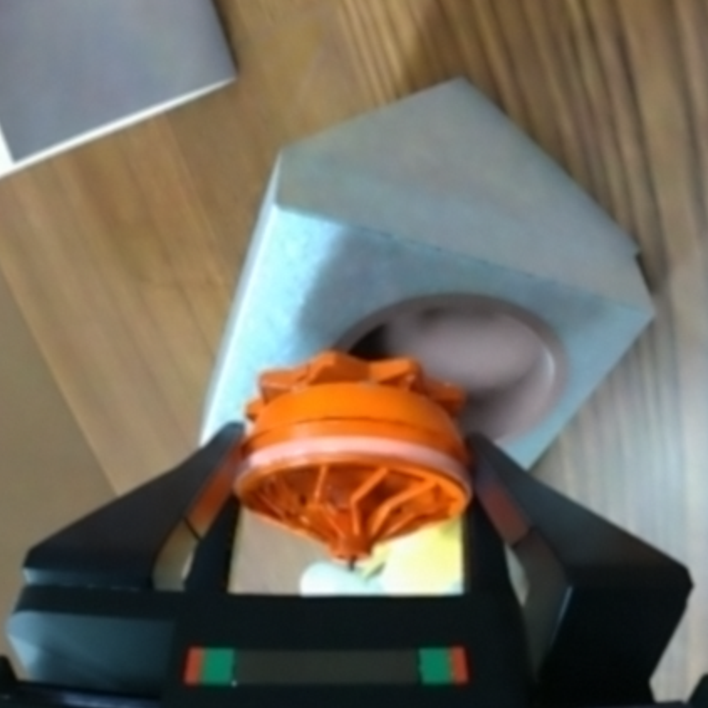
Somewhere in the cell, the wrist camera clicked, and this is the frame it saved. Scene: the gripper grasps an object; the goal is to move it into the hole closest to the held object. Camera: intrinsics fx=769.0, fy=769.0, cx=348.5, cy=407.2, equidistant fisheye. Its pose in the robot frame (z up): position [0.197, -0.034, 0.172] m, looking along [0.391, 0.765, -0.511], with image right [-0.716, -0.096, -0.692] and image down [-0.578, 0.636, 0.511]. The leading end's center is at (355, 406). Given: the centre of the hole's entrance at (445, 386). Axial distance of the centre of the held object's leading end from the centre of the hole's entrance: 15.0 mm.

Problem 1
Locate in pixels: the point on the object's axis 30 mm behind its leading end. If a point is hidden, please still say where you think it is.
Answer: (351, 531)
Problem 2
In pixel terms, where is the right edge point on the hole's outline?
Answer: (552, 380)
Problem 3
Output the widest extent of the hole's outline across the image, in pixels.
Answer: 218 px
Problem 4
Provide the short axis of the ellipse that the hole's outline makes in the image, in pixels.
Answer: 144 px
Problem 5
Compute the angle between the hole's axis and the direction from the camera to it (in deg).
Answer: 49°
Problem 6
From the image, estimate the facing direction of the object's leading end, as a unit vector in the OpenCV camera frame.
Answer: [0.03, -0.90, 0.44]
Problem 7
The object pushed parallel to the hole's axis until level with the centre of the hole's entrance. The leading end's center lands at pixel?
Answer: (355, 358)
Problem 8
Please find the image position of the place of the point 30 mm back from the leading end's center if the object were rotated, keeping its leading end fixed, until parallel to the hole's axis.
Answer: (355, 517)
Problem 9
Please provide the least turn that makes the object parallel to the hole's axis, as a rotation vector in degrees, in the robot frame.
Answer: [10, 0, 10]
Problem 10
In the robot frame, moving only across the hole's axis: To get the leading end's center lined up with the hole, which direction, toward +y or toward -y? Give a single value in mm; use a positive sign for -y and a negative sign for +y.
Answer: -8.1
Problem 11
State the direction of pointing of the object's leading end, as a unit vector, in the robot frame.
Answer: [0.67, -0.24, -0.70]
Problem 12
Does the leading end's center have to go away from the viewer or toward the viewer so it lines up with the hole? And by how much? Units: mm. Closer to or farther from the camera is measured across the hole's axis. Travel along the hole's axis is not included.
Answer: Away, 12.4 mm
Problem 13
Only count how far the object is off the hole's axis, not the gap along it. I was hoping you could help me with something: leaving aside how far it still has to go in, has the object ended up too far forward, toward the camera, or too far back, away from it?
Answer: forward
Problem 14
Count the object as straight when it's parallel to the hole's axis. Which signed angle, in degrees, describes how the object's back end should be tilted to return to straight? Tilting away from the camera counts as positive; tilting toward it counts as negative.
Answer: -14°
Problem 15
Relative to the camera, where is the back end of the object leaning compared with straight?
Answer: Away from the camera
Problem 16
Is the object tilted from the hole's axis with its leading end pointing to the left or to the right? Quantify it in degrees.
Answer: Right, 3°
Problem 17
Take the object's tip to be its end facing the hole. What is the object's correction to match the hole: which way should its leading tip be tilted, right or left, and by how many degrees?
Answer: Left, 3 degrees
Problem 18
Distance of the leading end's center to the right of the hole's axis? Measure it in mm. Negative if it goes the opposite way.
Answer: -22.0
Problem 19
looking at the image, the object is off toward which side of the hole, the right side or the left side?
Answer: the left side
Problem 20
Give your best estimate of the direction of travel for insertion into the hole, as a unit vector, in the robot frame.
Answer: [0.69, 0.00, -0.72]
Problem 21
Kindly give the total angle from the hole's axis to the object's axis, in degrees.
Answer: 14°
